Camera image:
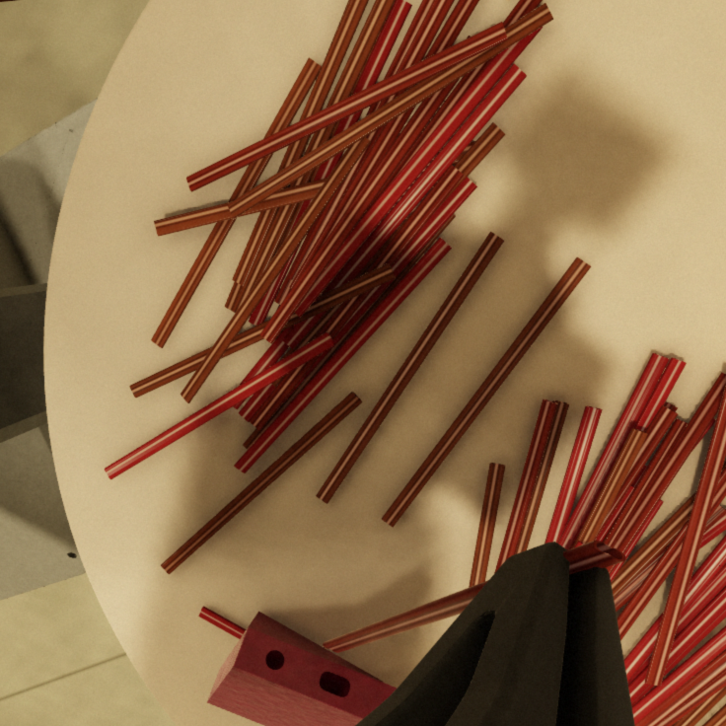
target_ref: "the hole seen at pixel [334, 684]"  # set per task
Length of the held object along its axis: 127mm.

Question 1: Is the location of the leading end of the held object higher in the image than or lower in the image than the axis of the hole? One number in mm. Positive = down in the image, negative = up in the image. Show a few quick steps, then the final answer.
Leading end at [331, 647], hole at [334, 684]
Gap along the axis ≈ 22.7 mm
Pushed straight in, it lands at [311, 665]
Its miss has a component of 16.6 px up in the image
Scale that way ≈ 3.1 px/mm
Offset = 16.6 / 3.1 = 5.4 mm
Answer: -5.4
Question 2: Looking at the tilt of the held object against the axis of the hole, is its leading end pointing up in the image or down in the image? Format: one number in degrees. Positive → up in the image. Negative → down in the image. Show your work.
Leading end at [331, 647]
50 mm back along its center line: [399, 623]
If it were straight, that would be at [389, 593]
The difference has a component of 28.2 px down in the image
At about 3.93 px/mm, that's 28.2 / 3.93 = 7.2 mm
Its rear end leans asin(7.2 / 50) = 8° that way, so its leading end points up in the image
Answer: +8
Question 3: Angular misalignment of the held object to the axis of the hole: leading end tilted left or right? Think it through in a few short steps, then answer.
Leading end at [331, 647]
50 mm back along its center line: [399, 623]
If it were straight, that would be at [389, 593]
The difference has a component of 9.6 px right
At about 3.74 px/mm, that's 9.6 / 3.74 = 2.6 mm
Its rear end leans asin(2.6 / 50) = 3° that way, so its leading end points left
Answer: left
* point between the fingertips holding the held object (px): [557, 561]
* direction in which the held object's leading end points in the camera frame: [-0.34, 0.40, 0.85]
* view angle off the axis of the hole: 22°
